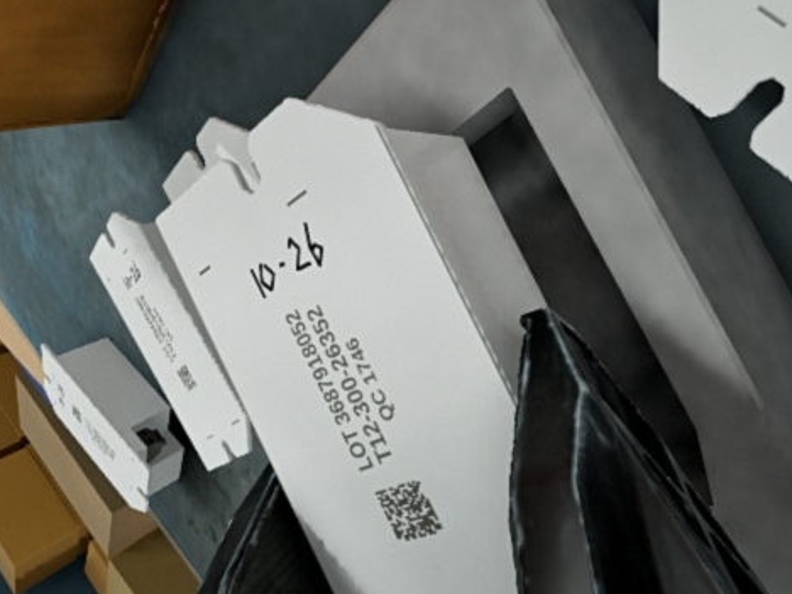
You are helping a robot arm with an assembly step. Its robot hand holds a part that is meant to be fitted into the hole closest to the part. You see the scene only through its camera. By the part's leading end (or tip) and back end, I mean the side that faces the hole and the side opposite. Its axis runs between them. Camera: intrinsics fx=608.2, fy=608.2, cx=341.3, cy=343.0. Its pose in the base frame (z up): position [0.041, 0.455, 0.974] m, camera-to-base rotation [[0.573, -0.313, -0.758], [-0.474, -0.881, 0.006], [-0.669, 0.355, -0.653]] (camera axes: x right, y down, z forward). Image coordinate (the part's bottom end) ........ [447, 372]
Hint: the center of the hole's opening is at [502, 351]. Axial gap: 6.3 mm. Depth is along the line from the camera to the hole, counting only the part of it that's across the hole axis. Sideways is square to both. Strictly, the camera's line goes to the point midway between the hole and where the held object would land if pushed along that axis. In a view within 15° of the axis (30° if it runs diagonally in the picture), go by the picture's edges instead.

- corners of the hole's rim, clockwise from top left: [330, 231], [509, 85], [745, 520], [497, 542]
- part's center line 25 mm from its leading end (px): [373, 423]
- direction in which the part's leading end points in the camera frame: [0.54, -0.23, 0.81]
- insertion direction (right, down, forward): [0.67, -0.36, 0.65]
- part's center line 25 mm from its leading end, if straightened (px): [348, 442]
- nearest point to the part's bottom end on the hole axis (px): [482, 365]
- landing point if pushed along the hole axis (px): [468, 358]
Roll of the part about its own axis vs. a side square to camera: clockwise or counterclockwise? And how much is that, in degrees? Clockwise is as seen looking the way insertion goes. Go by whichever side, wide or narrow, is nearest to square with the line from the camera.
clockwise, 10°
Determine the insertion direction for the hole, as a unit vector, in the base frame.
[0.00, 0.00, -1.00]
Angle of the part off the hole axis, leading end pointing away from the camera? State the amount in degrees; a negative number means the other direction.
14
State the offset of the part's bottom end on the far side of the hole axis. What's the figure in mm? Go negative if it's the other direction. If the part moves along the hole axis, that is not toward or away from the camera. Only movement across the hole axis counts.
6.7
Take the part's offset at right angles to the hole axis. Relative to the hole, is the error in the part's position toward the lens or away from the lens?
Away from the lens
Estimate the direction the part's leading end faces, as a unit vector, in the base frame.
[-0.24, -0.05, -0.97]
